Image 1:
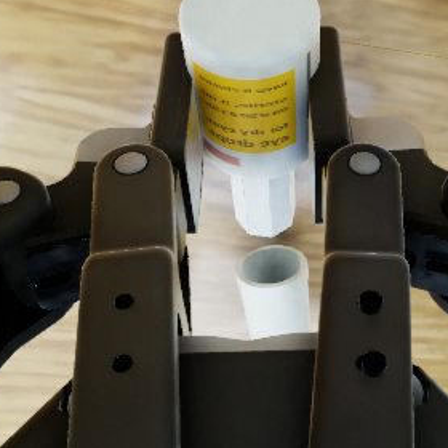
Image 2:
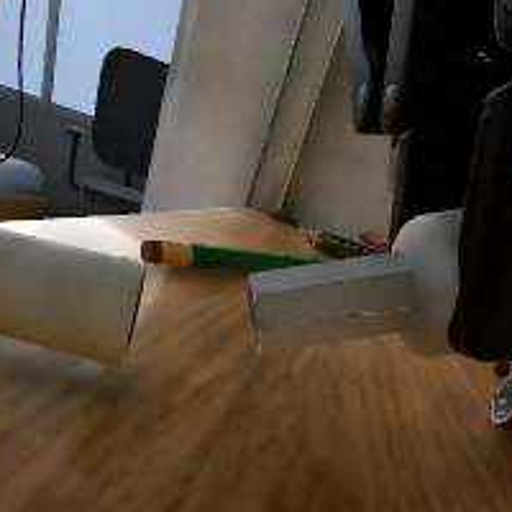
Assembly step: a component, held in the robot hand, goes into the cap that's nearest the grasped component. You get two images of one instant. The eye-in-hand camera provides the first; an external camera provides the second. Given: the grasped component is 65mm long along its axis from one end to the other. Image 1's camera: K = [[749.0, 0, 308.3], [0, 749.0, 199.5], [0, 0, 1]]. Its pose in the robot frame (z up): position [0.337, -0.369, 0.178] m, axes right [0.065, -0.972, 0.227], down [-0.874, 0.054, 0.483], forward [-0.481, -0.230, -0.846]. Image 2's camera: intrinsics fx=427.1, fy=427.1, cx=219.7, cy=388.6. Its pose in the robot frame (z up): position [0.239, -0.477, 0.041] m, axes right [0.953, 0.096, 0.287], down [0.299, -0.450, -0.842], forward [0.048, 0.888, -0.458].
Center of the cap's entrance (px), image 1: [271, 265]
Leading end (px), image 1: [265, 212]
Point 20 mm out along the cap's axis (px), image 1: [262, 202]
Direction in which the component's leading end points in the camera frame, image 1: [0.00, 0.58, 0.82]
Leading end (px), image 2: [253, 315]
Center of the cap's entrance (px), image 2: [135, 317]
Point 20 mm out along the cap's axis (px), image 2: [241, 344]
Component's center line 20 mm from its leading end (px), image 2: [362, 298]
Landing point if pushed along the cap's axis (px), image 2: [141, 284]
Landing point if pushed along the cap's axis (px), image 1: [274, 278]

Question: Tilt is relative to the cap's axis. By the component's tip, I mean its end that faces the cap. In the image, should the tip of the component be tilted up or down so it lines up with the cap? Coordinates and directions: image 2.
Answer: up

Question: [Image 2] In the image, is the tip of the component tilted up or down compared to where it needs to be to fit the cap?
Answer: down

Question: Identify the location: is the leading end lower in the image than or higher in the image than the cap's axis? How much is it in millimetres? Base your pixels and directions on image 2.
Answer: 5.7 mm higher

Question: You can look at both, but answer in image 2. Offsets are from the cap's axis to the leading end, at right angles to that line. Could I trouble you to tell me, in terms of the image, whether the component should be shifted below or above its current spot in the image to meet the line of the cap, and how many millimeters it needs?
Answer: Below, 5.7 mm

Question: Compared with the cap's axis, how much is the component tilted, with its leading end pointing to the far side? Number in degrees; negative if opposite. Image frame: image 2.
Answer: 7.5

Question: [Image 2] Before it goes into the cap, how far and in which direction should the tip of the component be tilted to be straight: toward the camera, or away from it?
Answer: 7.5° toward the camera

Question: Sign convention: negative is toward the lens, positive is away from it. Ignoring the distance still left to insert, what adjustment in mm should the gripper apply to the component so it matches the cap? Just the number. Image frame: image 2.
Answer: 1.8

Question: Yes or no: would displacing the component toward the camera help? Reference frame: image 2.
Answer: No

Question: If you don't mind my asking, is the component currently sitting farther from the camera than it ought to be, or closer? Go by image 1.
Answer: closer

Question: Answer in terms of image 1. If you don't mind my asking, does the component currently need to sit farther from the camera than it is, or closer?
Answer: farther
